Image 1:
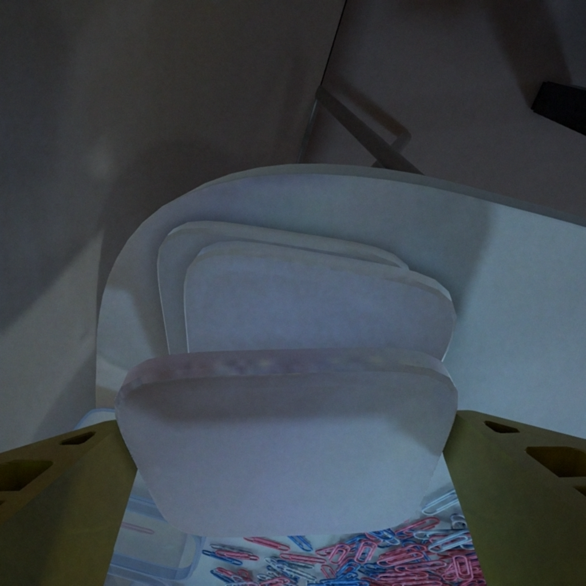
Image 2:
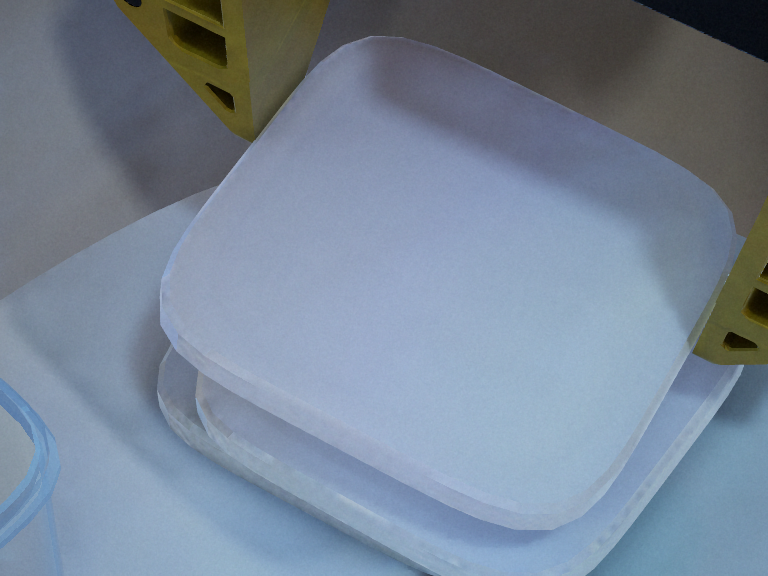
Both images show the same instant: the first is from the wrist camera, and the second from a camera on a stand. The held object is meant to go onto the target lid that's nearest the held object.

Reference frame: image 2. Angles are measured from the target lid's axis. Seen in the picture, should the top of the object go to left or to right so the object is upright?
left
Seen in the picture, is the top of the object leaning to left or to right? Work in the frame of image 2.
right
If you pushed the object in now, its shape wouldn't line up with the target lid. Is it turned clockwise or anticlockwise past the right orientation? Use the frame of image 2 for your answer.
It's turned anticlockwise past it.
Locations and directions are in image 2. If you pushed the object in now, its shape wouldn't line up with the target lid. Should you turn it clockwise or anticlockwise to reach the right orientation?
Turn it clockwise.
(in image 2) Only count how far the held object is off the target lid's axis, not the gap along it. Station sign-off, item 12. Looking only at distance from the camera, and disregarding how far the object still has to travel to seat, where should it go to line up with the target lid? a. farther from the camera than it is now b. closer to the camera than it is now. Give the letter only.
a
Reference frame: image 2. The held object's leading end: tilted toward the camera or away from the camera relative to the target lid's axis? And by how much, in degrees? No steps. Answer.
4.7° away
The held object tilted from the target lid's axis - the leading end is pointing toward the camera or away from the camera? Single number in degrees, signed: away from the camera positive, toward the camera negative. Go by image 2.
4.7
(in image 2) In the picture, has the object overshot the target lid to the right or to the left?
It has overshot to the left.
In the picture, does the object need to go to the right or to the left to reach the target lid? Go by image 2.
It needs to go to the right.
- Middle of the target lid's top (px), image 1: (304, 369)
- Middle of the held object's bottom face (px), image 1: (289, 452)
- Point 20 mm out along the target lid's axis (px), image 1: (295, 422)
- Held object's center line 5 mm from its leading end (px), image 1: (289, 470)
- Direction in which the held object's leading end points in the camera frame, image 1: [-0.02, -0.58, 0.81]
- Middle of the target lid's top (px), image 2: (476, 347)
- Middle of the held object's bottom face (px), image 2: (452, 275)
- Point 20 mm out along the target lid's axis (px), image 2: (476, 271)
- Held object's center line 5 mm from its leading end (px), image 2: (457, 257)
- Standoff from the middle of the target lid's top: 25.1 mm
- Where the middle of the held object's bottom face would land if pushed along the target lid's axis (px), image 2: (453, 372)
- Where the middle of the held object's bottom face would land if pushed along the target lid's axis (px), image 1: (301, 383)
